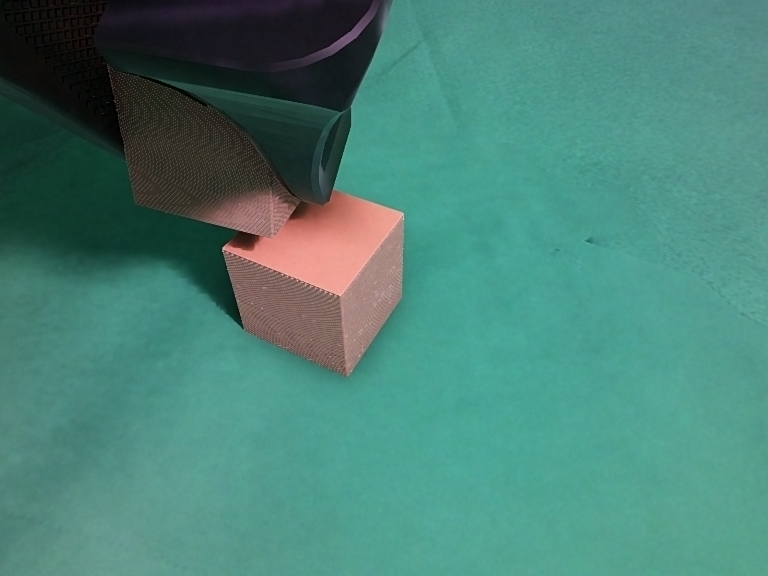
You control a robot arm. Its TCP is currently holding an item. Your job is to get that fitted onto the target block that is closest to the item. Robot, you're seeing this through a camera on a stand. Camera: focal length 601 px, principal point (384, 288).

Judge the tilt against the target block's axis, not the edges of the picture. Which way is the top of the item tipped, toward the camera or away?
away
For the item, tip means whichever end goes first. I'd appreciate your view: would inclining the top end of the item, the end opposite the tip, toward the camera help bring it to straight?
Yes
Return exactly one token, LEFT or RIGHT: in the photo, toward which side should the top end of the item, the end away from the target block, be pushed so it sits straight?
LEFT
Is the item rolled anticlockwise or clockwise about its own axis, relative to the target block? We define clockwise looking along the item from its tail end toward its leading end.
Anticlockwise
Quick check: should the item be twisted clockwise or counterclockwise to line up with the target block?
clockwise
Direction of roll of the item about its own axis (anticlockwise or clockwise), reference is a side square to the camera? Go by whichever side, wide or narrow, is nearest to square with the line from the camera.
Clockwise
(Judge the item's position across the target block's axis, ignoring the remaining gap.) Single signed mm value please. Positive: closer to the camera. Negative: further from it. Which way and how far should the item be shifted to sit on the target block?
7.9
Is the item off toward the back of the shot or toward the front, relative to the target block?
Toward the back
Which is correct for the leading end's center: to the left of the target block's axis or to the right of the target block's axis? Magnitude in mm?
Left, 15.8 mm
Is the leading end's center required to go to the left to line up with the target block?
No
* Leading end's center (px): (235, 187)
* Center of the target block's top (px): (315, 229)
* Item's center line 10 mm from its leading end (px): (232, 145)
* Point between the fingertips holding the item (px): (243, 139)
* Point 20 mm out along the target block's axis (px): (306, 155)
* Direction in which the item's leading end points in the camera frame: [-0.10, 0.76, 0.65]
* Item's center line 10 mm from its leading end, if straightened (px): (226, 148)
